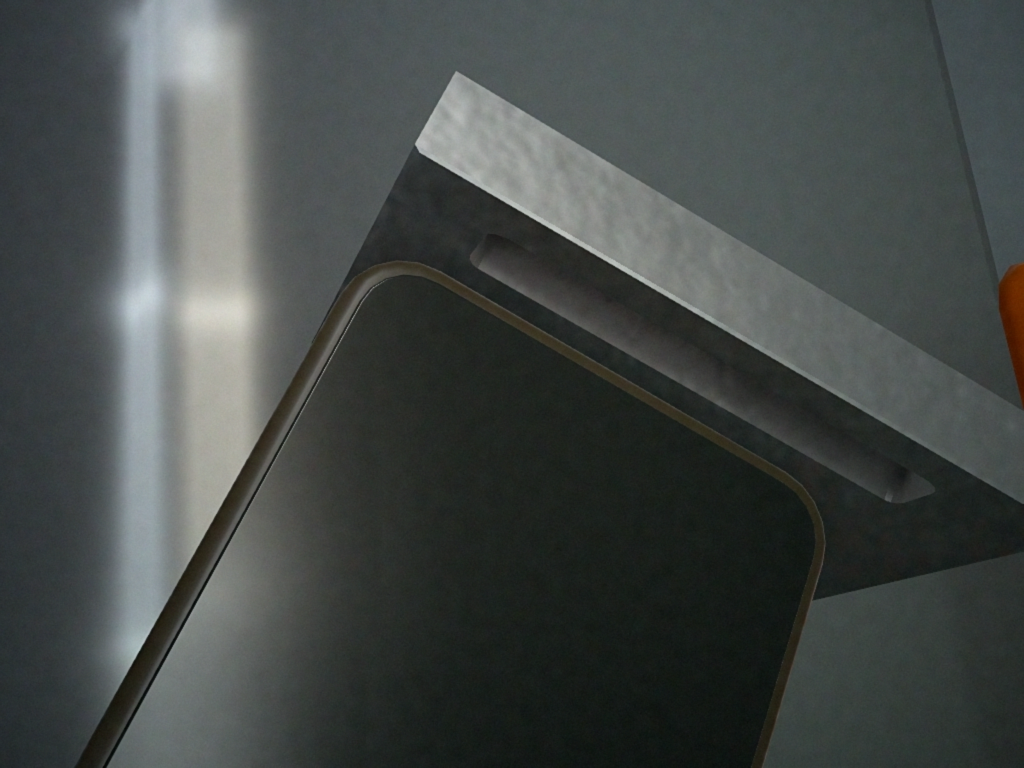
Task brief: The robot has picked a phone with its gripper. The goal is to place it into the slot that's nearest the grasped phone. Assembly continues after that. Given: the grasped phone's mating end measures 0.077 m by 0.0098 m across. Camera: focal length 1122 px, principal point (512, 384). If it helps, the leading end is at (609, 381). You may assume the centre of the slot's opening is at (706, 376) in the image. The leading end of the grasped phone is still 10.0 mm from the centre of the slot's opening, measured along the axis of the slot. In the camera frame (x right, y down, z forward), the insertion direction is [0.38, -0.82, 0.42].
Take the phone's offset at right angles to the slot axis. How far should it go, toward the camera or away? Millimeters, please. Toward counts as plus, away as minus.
-6.6 mm
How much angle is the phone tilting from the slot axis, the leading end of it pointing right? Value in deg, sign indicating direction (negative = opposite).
0
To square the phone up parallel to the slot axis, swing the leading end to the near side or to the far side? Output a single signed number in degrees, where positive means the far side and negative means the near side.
0
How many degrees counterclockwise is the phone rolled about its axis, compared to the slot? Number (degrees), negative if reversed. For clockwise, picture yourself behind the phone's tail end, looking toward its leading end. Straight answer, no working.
-1
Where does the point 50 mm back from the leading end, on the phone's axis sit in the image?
(468, 716)
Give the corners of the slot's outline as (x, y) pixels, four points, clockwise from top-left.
(490, 228), (943, 489), (894, 505), (465, 261)
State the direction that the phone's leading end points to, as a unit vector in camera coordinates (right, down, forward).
[0.38, -0.82, 0.42]
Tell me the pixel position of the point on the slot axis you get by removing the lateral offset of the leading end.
(685, 433)
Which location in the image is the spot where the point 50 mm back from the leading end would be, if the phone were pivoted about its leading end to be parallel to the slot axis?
(470, 716)
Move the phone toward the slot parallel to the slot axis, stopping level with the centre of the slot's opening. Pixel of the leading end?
(632, 324)
